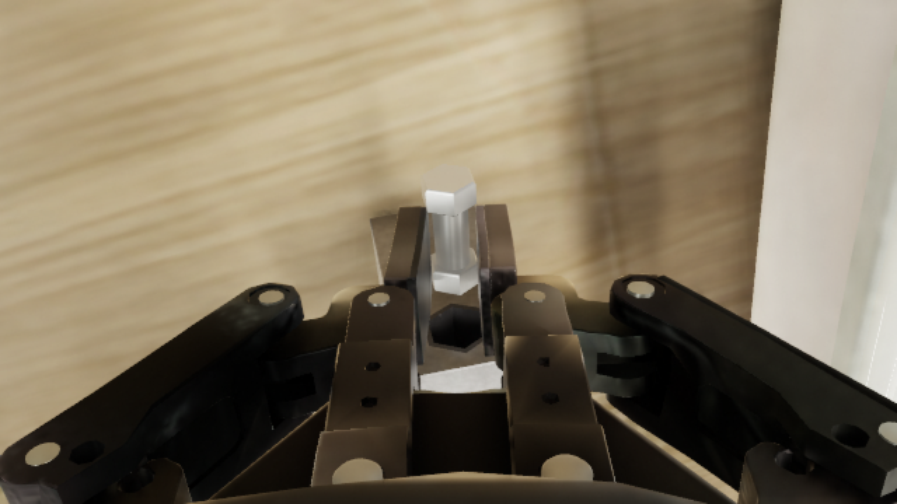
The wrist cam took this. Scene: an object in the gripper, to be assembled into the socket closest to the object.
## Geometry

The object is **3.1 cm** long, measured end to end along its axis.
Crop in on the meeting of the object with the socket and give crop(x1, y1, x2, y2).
crop(330, 130, 610, 410)
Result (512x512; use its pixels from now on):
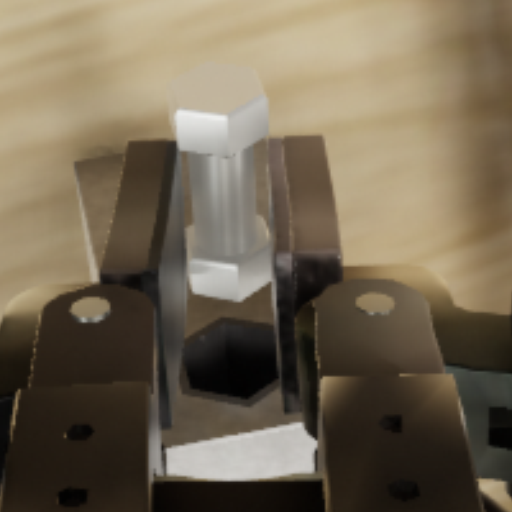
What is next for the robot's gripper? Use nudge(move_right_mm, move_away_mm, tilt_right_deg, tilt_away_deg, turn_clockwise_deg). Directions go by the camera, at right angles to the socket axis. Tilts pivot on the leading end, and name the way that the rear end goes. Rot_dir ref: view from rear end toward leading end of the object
nudge(-0.2, -6.7, 0, 1, 0)
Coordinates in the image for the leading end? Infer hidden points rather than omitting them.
(229, 273)
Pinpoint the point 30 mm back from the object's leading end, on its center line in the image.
(216, 95)
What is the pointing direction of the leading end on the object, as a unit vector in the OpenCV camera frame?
[0.06, 0.77, 0.63]
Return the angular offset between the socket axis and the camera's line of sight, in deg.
47°
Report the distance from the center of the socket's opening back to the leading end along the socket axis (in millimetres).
10.2 mm
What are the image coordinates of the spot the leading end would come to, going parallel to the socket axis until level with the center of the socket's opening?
(233, 327)
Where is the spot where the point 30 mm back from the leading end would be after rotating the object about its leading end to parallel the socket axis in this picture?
(215, 92)
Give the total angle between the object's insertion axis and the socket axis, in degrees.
1°
